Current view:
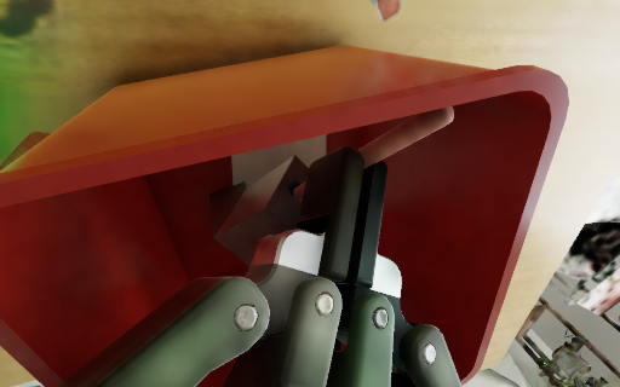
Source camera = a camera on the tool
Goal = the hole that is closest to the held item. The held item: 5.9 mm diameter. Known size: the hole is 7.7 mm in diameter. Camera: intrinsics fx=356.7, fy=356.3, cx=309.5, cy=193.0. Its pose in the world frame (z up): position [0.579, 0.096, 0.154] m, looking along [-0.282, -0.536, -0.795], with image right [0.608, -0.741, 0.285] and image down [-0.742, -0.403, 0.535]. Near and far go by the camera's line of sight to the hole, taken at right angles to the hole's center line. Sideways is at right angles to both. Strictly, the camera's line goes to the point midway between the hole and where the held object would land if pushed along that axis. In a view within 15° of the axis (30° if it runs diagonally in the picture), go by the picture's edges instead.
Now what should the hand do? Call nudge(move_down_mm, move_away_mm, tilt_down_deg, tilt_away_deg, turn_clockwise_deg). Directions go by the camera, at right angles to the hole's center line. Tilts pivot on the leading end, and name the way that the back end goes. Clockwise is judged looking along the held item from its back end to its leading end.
nudge(-2.5, 3.1, 0, 11, 0)

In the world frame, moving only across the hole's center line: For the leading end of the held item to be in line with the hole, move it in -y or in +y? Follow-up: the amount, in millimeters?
-y, 0.3 mm

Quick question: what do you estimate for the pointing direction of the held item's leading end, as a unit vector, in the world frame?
[-0.78, -0.13, -0.61]

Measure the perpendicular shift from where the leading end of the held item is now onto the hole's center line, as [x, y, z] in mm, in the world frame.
[2.0, -0.3, -3.4]

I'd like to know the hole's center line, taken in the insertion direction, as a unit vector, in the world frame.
[-0.86, 0.00, -0.50]

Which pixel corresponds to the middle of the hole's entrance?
[295, 189]

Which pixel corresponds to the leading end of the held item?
[298, 195]

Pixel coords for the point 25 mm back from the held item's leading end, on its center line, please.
[339, 171]

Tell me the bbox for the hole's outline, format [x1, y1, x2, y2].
[288, 180, 303, 198]

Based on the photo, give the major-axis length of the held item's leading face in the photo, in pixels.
16 px

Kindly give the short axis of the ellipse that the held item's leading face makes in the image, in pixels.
12 px

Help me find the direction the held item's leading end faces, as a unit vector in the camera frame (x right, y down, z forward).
[-0.55, 0.31, 0.77]

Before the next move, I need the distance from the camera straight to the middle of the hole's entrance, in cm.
13.6 cm

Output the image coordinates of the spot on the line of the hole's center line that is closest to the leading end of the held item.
[299, 187]

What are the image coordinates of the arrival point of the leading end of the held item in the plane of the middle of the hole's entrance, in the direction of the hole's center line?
[294, 197]
